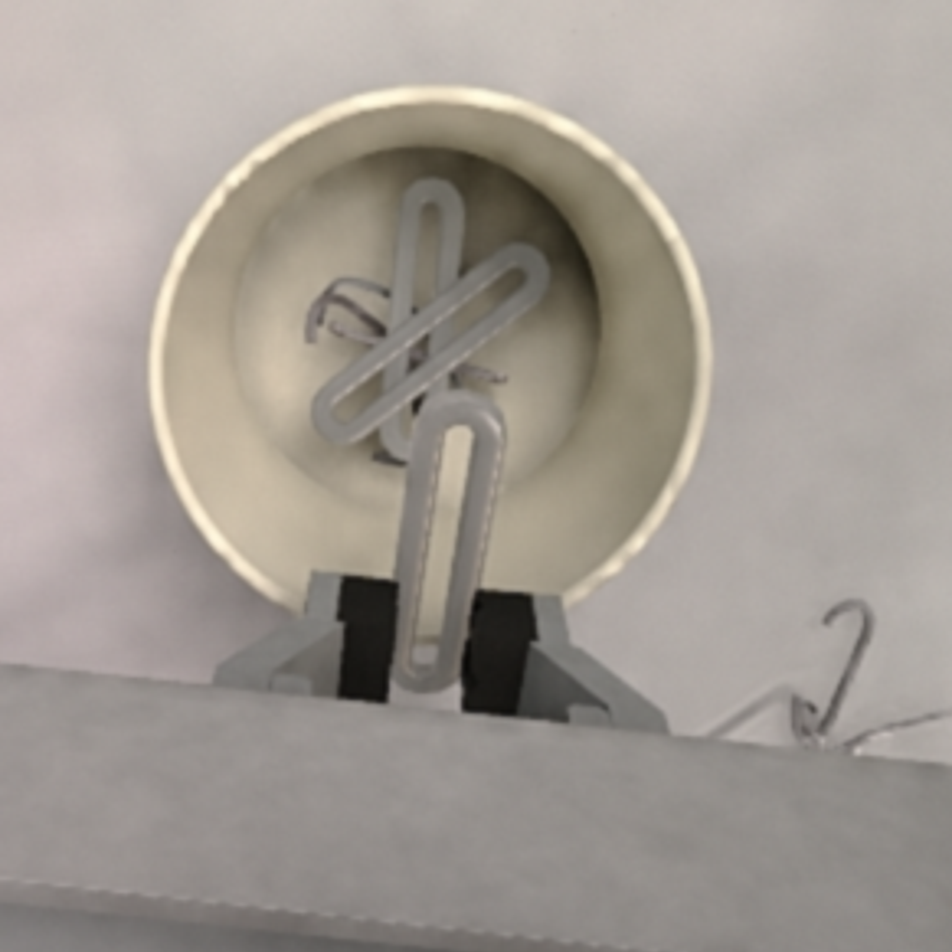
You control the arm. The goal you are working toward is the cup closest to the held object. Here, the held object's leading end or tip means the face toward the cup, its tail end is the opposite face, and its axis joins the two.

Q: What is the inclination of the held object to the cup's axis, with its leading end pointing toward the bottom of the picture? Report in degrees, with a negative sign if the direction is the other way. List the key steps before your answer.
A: Leading end at [440, 547]
10 mm back along its center line: [440, 586]
If it were straight, that would be at [443, 566]
The difference has a component of 21.3 px toward the bottom of the picture
At about 6.15 px/mm, that's 21.3 / 6.15 = 3.5 mm
Its tail end leans asin(3.5 / 10) = 20° that way, so its leading end points toward the top of the picture
So: -20
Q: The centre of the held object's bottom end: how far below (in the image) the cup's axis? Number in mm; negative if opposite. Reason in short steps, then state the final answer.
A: Leading end at [440, 547], cup at [426, 383]
Gap along the axis ≈ 15.9 mm
Pushed straight in, it lands at [436, 520]
Its miss has a component of 136.9 px toward the bottom of the picture
Scale that way ≈ 5.69 px/mm
Offset = 136.9 / 5.69 = 24.1 mm
So: 24.1
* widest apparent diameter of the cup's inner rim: 537 px
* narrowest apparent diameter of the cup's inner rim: 526 px
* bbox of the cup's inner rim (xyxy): [163, 103, 697, 632]
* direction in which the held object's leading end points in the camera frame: [0.08, -0.59, 0.81]
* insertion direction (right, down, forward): [0.04, -0.27, 0.96]
